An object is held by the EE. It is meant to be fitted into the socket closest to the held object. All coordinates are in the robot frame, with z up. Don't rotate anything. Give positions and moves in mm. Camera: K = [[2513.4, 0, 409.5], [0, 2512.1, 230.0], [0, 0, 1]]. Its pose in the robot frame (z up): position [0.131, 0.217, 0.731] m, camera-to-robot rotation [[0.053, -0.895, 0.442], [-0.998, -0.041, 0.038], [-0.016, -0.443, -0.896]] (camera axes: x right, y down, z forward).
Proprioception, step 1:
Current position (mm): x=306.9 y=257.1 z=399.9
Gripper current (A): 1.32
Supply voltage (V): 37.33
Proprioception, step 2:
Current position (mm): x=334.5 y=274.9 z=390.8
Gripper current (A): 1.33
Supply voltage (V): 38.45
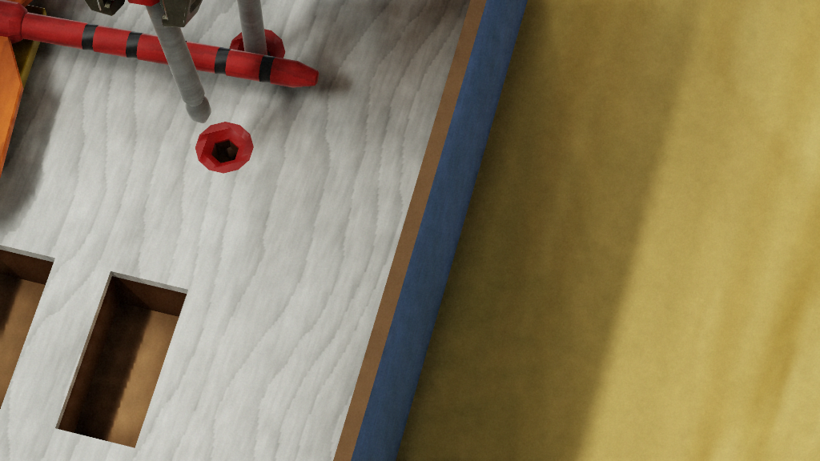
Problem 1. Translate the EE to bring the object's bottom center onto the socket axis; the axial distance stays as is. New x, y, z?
x=335.7 y=272.3 z=390.8
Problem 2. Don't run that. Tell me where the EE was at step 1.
x=306.9 y=257.1 z=399.9
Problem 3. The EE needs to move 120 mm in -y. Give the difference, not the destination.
x=0.0 y=-120.0 z=0.0
